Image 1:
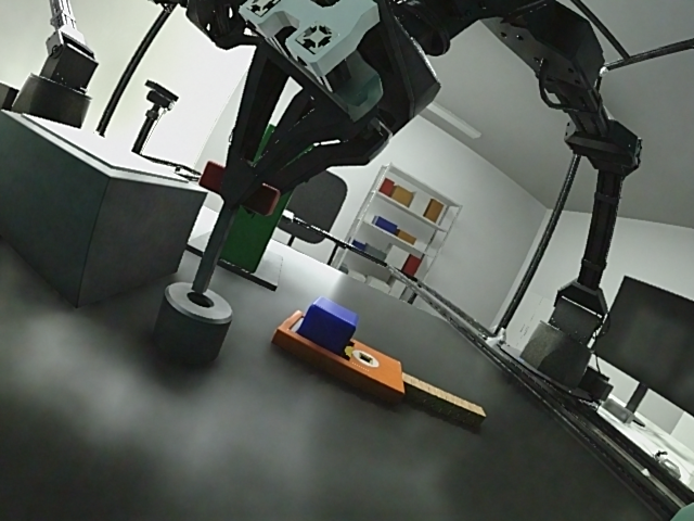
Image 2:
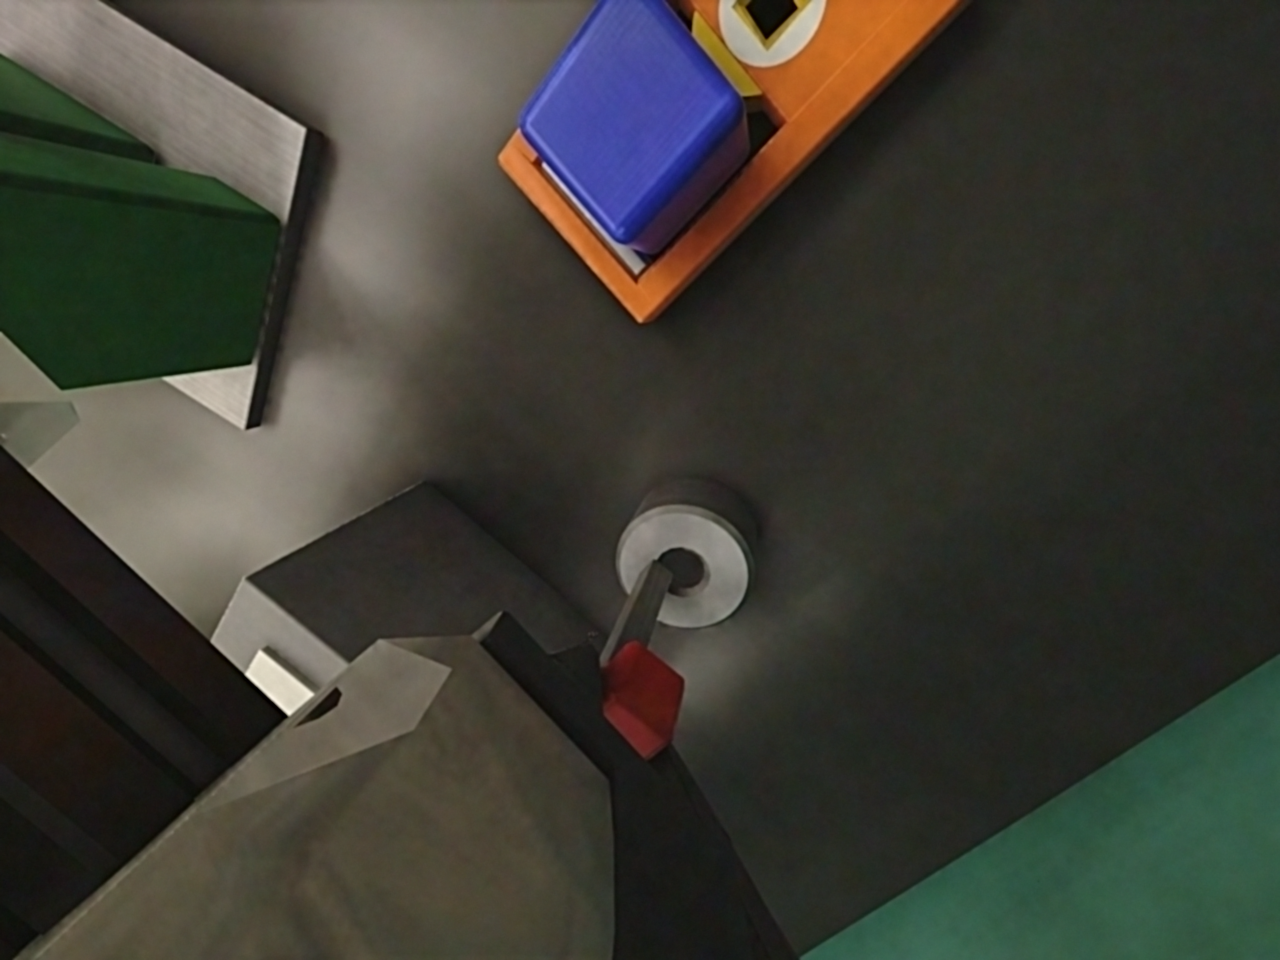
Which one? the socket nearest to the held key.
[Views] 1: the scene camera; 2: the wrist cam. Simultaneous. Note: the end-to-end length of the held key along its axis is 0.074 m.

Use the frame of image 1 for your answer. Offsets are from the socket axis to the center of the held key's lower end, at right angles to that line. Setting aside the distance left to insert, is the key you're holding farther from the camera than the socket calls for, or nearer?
Farther

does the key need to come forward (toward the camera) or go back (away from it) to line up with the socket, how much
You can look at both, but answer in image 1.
forward, 7 mm

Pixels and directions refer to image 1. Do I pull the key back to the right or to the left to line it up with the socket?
right

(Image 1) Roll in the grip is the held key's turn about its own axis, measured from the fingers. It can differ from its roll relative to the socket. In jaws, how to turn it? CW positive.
+12°
